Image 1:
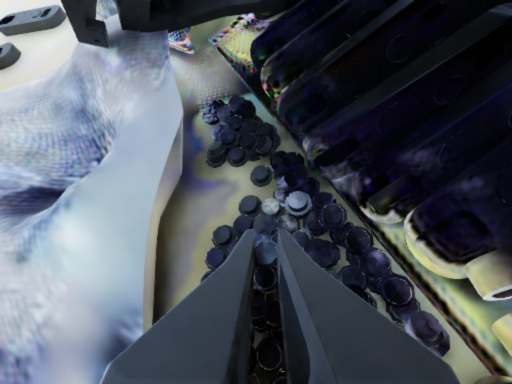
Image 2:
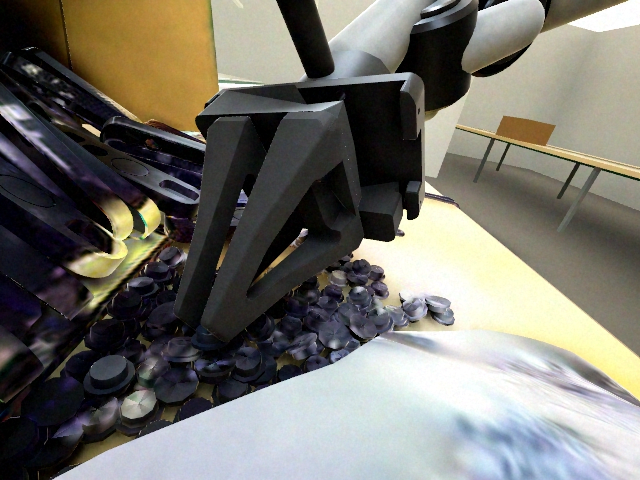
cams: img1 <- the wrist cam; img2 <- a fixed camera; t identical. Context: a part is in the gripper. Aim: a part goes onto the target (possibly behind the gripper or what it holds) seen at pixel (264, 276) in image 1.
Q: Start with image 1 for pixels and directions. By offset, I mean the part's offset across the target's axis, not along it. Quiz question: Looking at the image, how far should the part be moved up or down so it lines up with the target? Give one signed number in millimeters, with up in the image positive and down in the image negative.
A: -9 mm

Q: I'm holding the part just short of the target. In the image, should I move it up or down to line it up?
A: down

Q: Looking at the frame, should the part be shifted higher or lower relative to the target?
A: Lower

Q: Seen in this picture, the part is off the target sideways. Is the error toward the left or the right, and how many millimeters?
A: Toward the right, 2 mm

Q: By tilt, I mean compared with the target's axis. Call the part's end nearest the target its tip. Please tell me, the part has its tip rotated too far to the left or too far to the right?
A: Too far to the left.

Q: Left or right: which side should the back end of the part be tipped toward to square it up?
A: Left

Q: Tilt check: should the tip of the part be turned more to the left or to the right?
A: right

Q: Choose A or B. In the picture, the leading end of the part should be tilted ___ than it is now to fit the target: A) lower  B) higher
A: A

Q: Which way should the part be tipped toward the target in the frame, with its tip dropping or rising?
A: dropping

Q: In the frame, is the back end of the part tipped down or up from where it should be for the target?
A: down
